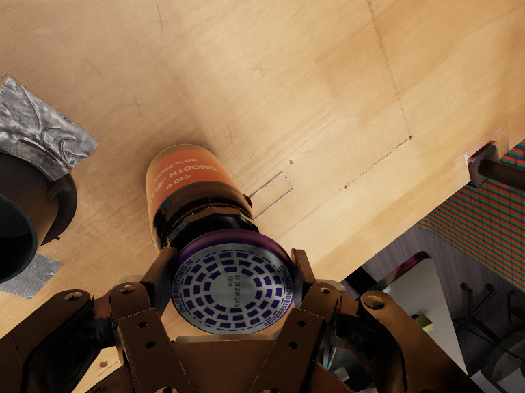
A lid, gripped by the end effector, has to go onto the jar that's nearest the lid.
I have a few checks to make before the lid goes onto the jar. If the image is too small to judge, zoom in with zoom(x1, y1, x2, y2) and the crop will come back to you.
zoom(140, 190, 340, 390)
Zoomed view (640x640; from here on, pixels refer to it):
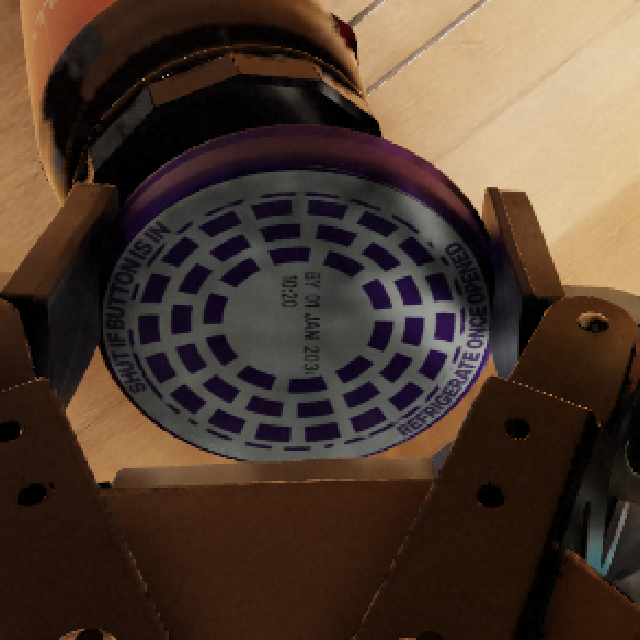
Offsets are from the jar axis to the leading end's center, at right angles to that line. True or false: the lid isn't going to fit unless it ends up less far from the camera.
True
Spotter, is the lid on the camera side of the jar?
No
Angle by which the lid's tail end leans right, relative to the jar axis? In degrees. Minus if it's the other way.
-17
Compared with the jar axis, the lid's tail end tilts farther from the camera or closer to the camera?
closer
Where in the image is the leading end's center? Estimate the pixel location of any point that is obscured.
(300, 289)
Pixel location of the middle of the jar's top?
(246, 211)
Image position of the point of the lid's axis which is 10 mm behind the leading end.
(298, 331)
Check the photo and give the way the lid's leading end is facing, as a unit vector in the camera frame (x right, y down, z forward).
[-0.06, -0.43, 0.90]
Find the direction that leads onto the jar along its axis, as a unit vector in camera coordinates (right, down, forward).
[-0.36, -0.42, 0.83]
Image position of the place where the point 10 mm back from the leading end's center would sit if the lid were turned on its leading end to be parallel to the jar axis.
(318, 330)
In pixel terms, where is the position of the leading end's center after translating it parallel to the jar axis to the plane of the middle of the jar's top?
(265, 208)
